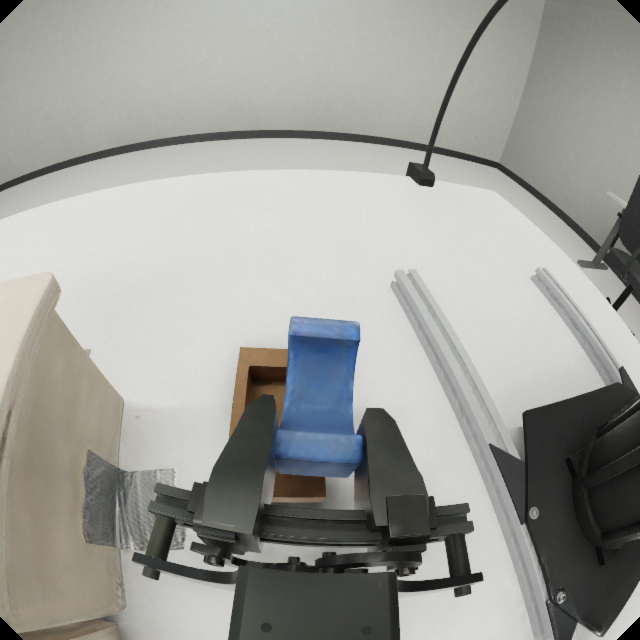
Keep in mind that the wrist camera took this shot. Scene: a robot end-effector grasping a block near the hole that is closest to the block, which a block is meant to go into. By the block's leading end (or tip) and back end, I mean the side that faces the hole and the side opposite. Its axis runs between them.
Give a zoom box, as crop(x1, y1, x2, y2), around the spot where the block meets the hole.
crop(190, 300, 480, 590)
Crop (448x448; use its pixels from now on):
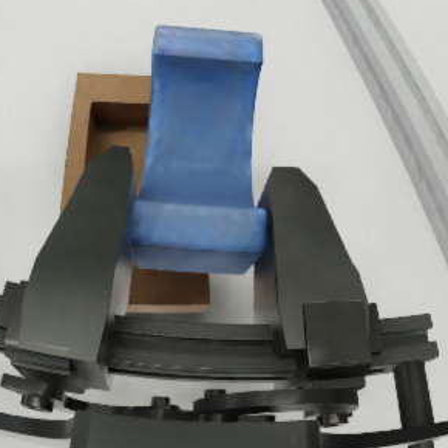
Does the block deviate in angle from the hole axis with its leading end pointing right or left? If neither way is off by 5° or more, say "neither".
neither
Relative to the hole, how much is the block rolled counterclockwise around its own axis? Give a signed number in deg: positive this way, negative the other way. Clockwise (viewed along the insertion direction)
-5
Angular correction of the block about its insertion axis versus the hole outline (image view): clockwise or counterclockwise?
counterclockwise
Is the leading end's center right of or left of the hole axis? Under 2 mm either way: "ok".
right
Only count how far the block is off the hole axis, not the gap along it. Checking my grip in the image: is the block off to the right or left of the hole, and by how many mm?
Right, 21.4 mm
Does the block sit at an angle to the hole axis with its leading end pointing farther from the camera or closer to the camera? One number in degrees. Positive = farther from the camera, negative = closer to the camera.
+3
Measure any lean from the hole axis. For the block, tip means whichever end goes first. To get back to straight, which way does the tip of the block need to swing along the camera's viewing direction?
Toward the camera
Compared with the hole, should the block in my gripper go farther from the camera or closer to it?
It should go farther from the camera.
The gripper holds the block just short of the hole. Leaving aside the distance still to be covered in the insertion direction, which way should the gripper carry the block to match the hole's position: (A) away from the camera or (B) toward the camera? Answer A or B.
A
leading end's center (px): [196, 171]
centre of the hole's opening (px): [127, 177]
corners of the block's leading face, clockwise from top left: [156, 81], [247, 88], [246, 275], [134, 268]
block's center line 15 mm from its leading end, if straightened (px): [202, 148]
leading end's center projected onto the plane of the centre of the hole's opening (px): [189, 201]
